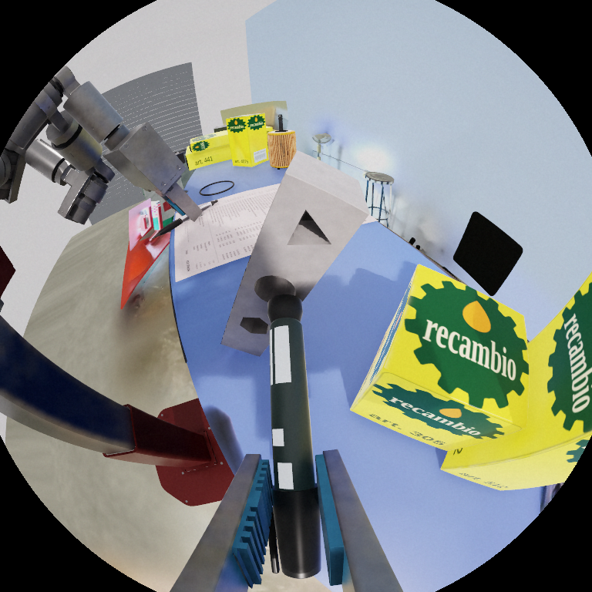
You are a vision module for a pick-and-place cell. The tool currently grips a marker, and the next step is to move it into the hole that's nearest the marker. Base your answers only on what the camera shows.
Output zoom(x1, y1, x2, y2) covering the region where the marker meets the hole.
zoom(190, 260, 380, 450)
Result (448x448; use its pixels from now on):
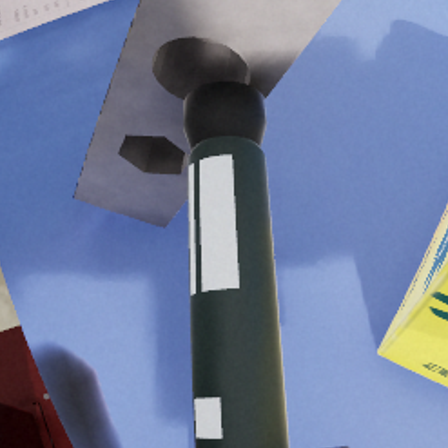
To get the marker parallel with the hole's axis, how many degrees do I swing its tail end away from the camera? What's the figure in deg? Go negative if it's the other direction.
-4
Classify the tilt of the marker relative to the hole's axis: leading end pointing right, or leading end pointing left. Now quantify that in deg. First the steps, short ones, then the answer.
Leading end at [223, 96]
50 mm back along its center line: [235, 332]
If it were straight, that would be at [182, 323]
The difference has a component of 55.0 px right
At about 5.77 px/mm, that's 55.0 / 5.77 = 9.5 mm
Its tail end leans asin(9.5 / 50) = 11° that way, so its leading end points left
=> left, 11 degrees
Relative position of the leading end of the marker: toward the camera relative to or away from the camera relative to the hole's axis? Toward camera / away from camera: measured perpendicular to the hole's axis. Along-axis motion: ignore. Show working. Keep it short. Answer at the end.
Leading end at [223, 96], hole at [200, 73]
Gap along the axis ≈ 1.3 mm
Pushed straight in, it lands at [224, 92]
Its miss has a component of 13.5 px away from the camera
Scale that way ≈ 2.98 px/mm
Offset = 13.5 / 2.98 = 4.5 mm
=> away
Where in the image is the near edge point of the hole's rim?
[206, 38]
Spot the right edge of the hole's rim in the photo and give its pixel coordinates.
[249, 83]
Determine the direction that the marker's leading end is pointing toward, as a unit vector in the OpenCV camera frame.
[-0.06, -0.82, 0.56]
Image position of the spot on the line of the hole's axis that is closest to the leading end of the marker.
[199, 77]
